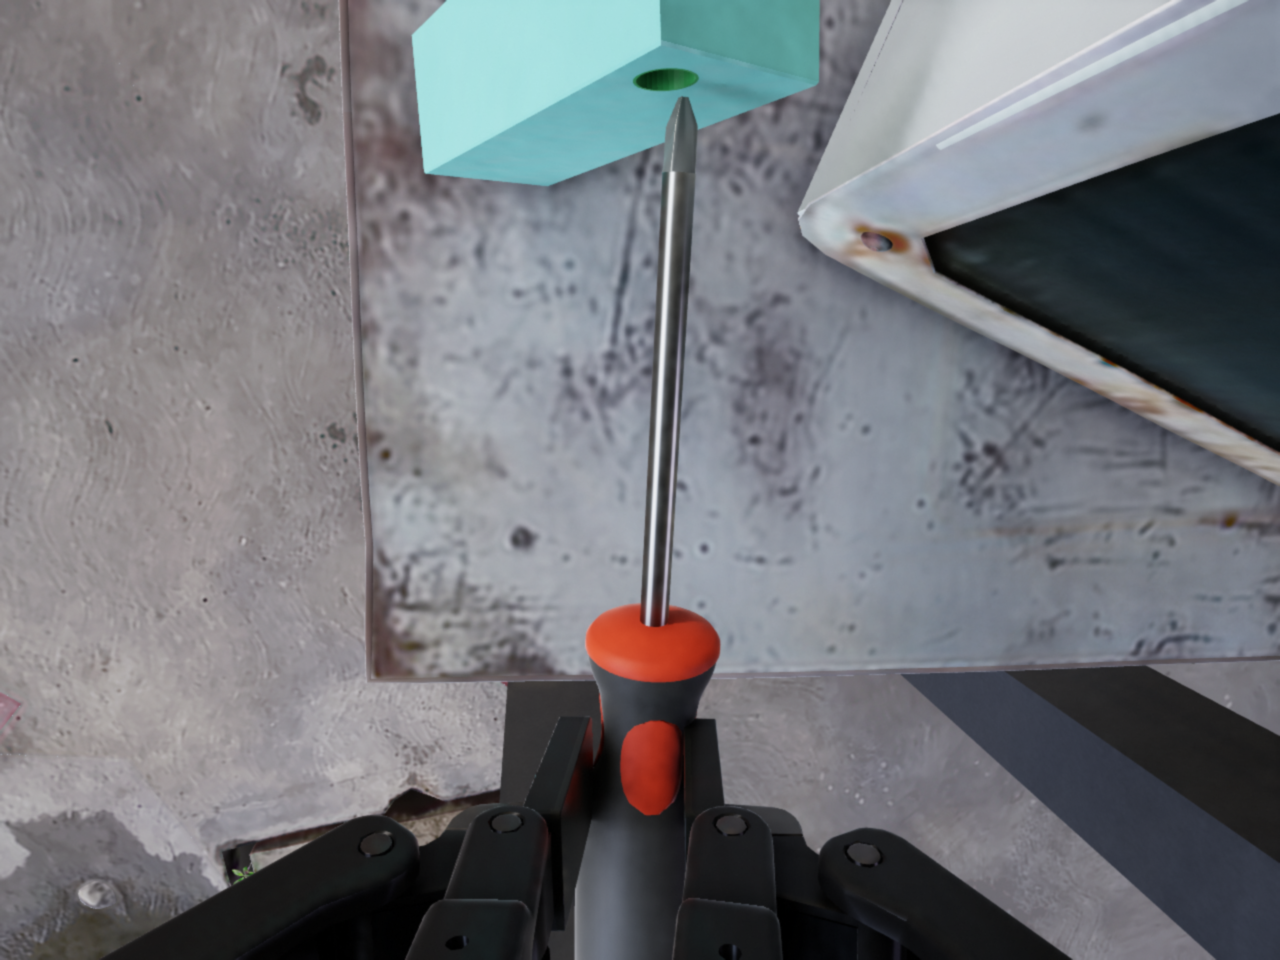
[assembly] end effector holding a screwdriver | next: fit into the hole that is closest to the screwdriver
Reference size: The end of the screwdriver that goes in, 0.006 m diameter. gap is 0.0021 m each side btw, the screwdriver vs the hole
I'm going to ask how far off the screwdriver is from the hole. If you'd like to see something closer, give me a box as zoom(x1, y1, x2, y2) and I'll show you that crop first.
zoom(560, 0, 810, 250)
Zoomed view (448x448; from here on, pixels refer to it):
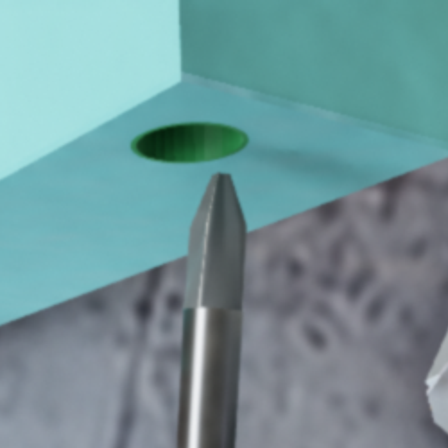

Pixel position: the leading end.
[221, 174]

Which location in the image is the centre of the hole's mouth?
[189, 143]

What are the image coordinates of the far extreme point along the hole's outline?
[190, 161]

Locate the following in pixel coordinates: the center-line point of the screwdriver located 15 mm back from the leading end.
[211, 345]

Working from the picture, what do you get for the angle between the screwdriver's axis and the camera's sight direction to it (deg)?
77.9 deg

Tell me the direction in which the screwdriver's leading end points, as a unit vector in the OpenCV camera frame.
[0.05, -0.96, -0.27]

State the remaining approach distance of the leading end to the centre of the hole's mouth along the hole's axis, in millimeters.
3.3 mm

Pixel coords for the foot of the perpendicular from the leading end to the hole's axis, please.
[190, 181]

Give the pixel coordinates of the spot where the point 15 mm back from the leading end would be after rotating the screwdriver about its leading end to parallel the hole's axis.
[225, 343]

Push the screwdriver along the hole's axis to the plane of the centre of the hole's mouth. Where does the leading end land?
[220, 136]

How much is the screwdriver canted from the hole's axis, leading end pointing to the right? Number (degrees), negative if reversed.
5.1

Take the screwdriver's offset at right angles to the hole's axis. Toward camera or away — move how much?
1.4 mm away from the camera.

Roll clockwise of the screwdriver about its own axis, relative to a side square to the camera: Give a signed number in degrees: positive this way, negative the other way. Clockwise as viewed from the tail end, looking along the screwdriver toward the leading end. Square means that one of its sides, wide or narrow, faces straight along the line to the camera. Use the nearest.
24.0

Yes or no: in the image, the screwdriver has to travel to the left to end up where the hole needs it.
Yes

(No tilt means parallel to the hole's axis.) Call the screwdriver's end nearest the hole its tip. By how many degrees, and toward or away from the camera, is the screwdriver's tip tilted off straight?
4.4 degrees, toward the camera.

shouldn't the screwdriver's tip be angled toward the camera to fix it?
no
